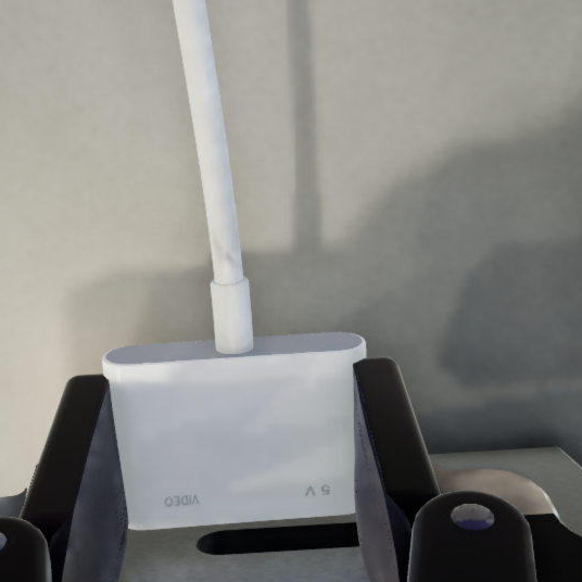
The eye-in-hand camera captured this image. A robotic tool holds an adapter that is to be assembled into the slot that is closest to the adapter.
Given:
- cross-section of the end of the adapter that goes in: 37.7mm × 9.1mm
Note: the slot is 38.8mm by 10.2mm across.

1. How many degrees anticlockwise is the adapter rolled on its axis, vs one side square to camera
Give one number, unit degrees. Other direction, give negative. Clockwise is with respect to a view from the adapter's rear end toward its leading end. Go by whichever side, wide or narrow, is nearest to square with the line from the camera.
1

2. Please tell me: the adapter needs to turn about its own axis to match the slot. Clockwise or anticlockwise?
clockwise

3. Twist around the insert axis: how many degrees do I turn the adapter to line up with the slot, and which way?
4°, clockwise

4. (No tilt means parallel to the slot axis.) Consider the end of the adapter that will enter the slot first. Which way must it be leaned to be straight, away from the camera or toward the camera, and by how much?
Toward the camera, 11°

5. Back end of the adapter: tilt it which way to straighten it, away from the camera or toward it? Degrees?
Away from the camera, 11°

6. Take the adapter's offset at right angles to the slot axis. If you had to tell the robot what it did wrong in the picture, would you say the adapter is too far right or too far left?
I'd say it's too far left.

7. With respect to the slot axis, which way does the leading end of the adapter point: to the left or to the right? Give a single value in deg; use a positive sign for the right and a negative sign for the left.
-1

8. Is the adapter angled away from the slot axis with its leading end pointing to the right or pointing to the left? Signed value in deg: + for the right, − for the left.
-1

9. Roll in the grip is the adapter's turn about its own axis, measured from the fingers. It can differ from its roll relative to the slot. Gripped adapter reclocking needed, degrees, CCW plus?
-3°

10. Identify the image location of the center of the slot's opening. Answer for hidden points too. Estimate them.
(323, 536)

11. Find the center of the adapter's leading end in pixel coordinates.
(244, 508)

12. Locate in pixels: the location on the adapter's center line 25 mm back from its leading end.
(235, 353)

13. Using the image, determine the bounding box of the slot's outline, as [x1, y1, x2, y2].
[196, 518, 451, 554]

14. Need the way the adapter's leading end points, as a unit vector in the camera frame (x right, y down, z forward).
[0.04, 0.96, 0.29]

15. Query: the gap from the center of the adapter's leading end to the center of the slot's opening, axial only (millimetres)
5

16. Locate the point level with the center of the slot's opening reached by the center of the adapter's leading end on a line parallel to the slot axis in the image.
(246, 540)

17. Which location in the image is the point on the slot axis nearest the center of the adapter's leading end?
(321, 503)
